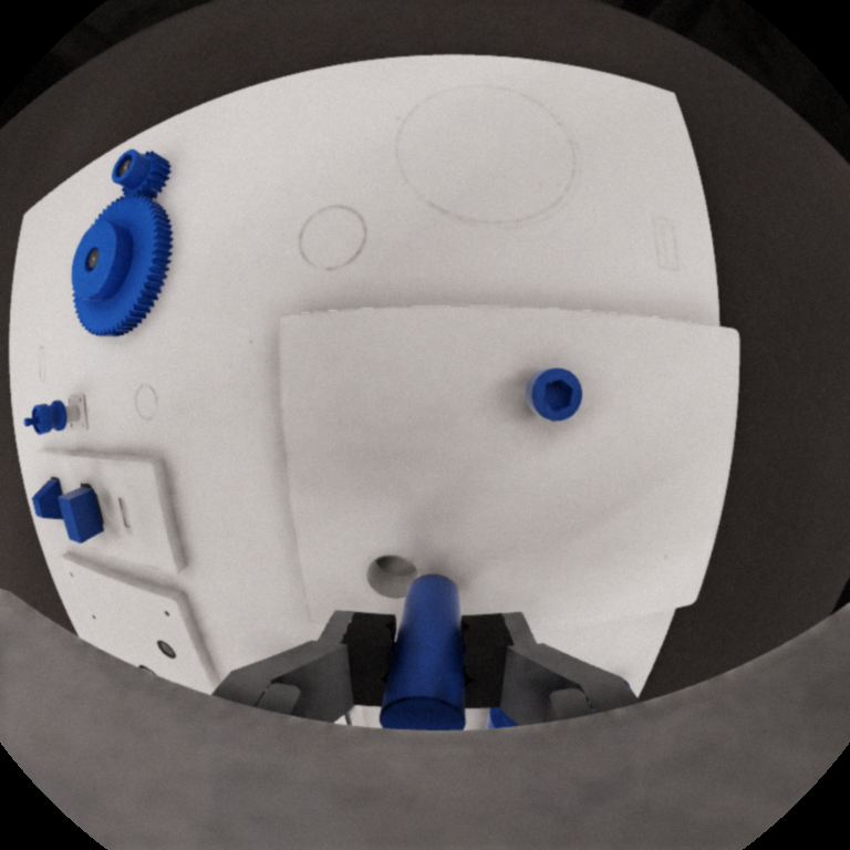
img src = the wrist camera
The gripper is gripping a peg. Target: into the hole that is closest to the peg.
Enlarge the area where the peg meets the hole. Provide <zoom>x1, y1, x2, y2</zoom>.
<zoom>340, 480, 590, 730</zoom>
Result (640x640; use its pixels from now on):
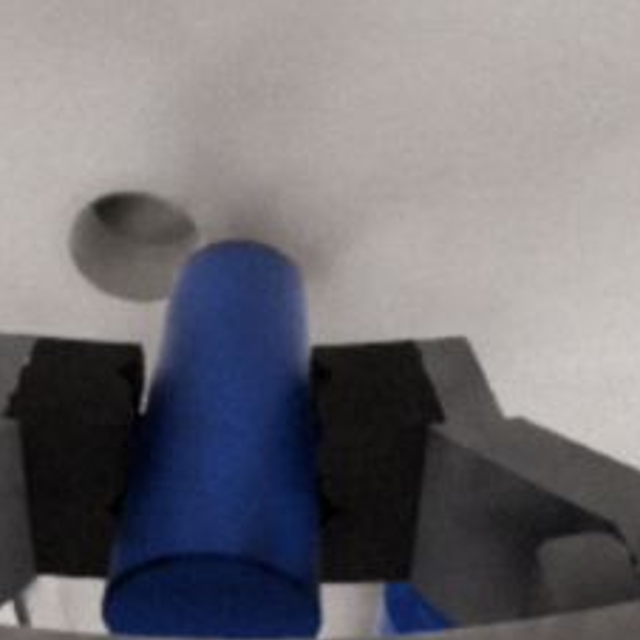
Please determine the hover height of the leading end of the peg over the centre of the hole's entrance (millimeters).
8
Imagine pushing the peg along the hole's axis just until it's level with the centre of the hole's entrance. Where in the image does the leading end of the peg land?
x=241, y=261
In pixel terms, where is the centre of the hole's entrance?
x=135, y=249
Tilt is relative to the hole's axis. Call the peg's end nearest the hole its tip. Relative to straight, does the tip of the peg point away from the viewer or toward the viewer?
away
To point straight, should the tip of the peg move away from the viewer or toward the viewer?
toward
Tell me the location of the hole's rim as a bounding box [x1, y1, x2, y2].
[69, 192, 203, 301]
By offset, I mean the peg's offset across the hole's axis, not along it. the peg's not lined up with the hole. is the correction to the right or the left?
to the left
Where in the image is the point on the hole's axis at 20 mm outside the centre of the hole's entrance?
x=110, y=347
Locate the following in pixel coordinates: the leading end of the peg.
x=238, y=296
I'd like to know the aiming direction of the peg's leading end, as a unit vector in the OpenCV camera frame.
[0.06, -0.07, 1.00]
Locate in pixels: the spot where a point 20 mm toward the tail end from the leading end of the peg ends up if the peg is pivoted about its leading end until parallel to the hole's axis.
x=231, y=409
